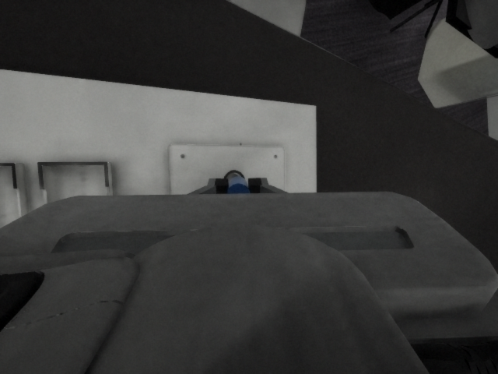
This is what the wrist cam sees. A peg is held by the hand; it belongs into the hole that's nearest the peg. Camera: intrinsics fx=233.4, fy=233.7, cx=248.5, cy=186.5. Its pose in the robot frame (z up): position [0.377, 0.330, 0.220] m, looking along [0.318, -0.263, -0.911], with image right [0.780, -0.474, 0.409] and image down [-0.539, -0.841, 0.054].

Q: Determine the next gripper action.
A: Swing the peg's tail end 8° toward the top of the picture and 21° to the far side, pivoting on its leading end. Shift the peg 2.5 mm toward the top of the picture. Then slide it straight in.

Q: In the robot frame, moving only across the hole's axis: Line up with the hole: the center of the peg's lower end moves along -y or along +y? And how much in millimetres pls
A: 2.1 mm +y

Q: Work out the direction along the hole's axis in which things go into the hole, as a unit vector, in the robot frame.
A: [0.00, 0.00, -1.00]

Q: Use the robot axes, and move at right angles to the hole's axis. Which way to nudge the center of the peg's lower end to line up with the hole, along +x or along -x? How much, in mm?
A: 1.3 mm +x

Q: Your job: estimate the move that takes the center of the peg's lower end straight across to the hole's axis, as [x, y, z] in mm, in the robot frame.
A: [1.3, 2.1, 0.0]

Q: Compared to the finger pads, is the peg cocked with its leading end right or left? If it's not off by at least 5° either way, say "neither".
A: neither

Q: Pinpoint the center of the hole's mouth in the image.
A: (234, 181)

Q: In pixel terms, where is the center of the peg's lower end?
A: (238, 185)

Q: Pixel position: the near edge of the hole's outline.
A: (225, 180)

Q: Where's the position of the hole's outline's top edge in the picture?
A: (235, 172)

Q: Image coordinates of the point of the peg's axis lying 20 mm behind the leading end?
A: (238, 188)

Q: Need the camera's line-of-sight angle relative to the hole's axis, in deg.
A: 21

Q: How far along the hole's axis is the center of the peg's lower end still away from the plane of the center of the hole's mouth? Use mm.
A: Can't tell exactly at this size: roughly 0 to 16 mm. A closer look would settle it.

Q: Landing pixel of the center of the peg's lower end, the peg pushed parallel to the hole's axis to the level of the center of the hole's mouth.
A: (234, 184)

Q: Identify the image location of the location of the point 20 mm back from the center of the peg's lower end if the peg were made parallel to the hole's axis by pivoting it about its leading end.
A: (247, 186)
